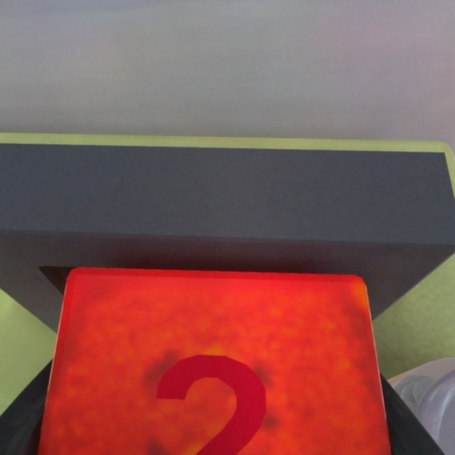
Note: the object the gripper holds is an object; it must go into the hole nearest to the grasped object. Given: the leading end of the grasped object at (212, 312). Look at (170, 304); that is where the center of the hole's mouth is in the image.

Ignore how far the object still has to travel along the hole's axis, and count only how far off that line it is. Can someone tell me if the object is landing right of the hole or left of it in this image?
It's landing right of it.
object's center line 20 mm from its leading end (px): (211, 396)
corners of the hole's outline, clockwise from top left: (35, 265), (292, 275), (266, 331), (88, 323)
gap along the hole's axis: 7 mm
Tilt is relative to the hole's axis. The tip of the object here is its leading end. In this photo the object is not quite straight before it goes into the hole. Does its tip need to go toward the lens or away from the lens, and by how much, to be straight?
Toward the lens, 4°
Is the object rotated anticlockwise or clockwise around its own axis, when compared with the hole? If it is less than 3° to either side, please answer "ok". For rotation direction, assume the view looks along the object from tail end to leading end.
ok
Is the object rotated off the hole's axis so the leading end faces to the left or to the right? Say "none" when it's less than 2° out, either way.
none
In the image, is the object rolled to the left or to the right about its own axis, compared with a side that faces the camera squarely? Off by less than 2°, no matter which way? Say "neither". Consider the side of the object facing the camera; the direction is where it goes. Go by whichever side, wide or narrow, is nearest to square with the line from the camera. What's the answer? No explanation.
neither
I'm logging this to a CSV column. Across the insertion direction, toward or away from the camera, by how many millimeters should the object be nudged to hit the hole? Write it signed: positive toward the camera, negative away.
-23
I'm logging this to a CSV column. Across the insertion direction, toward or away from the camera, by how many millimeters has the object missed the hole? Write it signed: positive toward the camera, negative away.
23
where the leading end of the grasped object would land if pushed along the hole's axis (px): (213, 284)
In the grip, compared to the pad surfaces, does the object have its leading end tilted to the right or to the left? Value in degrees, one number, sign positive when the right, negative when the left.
0
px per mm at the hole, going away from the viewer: 0.9
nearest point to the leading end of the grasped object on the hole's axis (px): (168, 328)
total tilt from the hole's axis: 4°
